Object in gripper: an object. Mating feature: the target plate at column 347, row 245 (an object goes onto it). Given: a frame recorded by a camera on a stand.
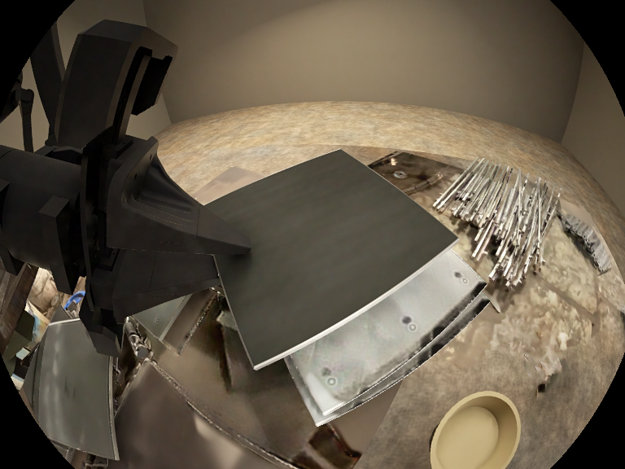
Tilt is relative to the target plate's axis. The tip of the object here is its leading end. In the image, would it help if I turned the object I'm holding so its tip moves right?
No

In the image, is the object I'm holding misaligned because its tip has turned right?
Yes

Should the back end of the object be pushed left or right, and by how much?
Right, 3°

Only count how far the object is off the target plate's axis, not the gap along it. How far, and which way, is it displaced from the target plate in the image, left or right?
21 mm left

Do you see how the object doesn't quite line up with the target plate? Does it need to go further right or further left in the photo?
It needs to go further right.

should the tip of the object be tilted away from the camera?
no

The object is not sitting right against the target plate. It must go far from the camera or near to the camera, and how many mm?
Near to the camera, by 4 mm.
